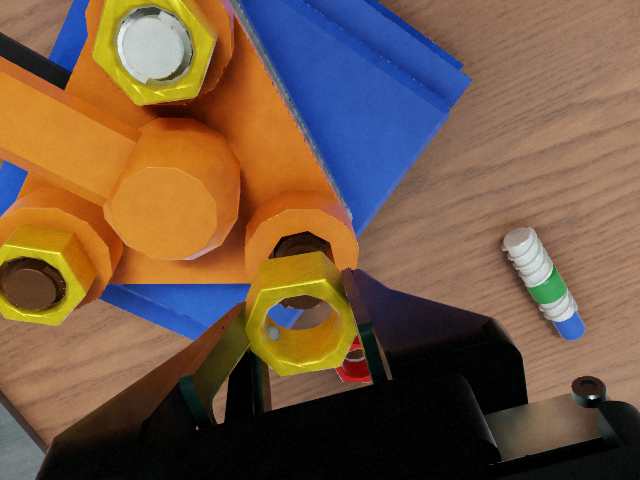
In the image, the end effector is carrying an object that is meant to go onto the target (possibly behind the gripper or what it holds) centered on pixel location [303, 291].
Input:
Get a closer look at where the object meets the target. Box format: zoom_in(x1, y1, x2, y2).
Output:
zoom_in(200, 170, 450, 420)
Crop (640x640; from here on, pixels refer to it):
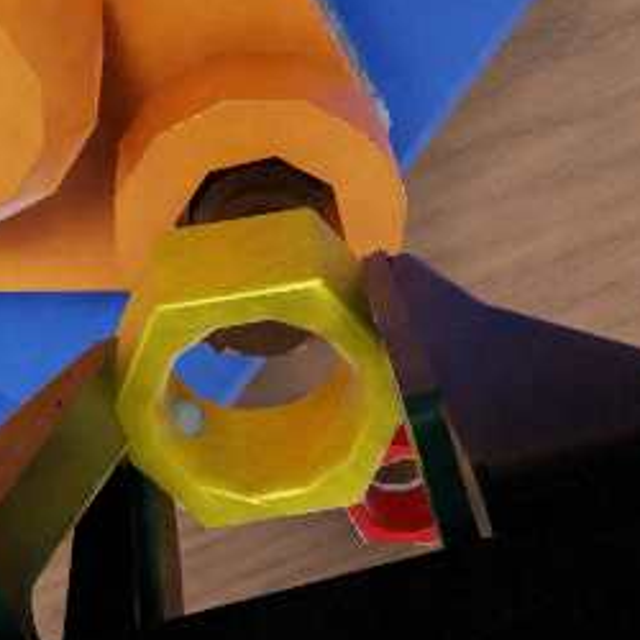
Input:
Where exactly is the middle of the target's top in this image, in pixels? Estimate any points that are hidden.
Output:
(265, 309)
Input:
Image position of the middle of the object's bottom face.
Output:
(255, 328)
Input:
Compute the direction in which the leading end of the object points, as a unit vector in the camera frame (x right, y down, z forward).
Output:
[-0.07, -0.45, 0.89]
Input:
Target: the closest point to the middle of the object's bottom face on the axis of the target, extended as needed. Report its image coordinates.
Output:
(277, 421)
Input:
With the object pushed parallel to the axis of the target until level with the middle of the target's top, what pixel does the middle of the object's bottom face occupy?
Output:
(245, 224)
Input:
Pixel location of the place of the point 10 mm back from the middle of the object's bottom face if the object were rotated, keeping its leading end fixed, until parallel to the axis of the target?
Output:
(259, 379)
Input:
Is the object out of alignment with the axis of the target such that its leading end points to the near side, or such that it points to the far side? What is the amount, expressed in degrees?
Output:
1° to the far side
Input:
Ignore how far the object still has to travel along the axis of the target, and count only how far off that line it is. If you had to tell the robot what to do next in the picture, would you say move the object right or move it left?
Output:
I'd say move it right.
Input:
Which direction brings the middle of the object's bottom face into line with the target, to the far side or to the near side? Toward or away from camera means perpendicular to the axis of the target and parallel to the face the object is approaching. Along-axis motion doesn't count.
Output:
far side
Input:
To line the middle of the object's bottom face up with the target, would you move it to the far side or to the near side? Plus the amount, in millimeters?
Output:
13.5 mm to the far side
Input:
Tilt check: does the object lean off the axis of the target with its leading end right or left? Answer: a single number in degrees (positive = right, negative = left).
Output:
+1
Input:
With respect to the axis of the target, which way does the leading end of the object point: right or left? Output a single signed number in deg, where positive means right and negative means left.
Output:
+1
